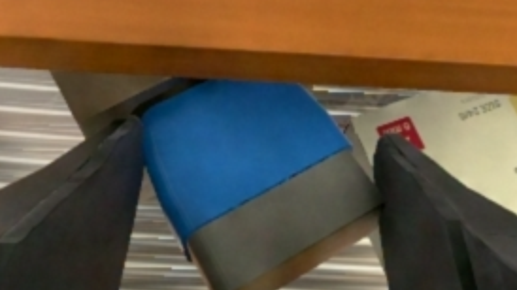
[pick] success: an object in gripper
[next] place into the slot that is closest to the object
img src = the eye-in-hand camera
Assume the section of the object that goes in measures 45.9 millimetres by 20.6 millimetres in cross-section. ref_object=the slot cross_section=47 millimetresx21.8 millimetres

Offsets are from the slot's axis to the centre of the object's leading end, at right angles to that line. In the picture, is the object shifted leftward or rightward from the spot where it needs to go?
It's shifted leftward.
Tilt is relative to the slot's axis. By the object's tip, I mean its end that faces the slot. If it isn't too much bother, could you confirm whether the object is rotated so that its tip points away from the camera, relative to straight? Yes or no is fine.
Yes
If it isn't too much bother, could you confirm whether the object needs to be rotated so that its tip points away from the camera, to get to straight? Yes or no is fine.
No
